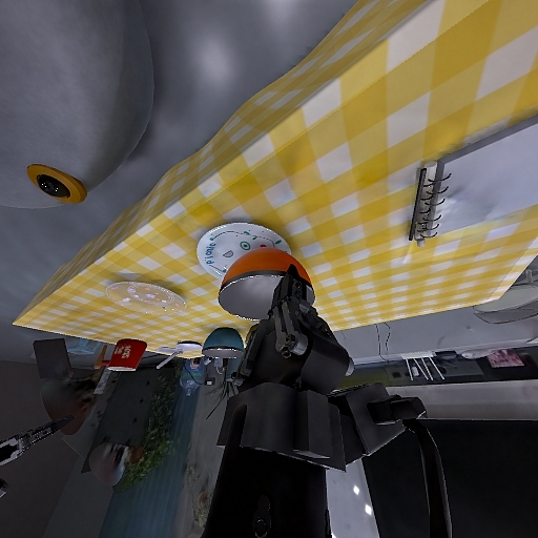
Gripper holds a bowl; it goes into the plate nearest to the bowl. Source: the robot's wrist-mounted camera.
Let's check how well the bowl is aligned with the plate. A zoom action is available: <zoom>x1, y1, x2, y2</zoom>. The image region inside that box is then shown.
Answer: <zoom>110, 130, 350, 370</zoom>
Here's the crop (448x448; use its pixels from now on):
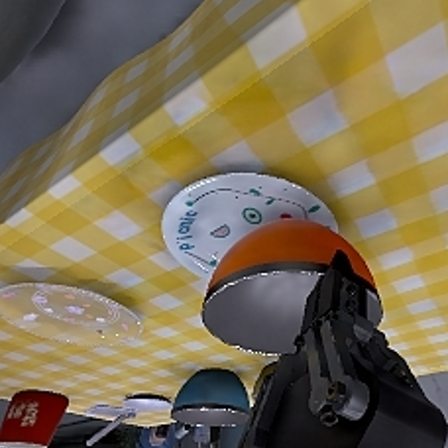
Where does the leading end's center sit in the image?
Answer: (291, 246)
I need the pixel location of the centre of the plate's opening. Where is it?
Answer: (252, 244)
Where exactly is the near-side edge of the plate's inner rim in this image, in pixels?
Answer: (250, 183)
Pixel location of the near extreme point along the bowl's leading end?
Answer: (295, 216)
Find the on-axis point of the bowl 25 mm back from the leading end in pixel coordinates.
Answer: (292, 271)
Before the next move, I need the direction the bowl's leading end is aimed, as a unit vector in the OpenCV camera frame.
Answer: [-0.02, -0.79, 0.61]
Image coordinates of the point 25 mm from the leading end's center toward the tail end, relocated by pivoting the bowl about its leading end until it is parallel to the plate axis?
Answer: (291, 271)
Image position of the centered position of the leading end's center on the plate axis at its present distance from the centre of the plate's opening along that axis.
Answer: (252, 247)
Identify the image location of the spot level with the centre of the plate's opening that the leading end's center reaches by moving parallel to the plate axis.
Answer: (291, 243)
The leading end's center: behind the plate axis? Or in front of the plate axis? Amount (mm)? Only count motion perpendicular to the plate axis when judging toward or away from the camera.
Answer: Hard to tell from this view: somewhere between 8.0 mm in front and 3.0 mm behind. A closer look or another angle would help.
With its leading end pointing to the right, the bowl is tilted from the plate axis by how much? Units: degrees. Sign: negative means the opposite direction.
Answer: 0
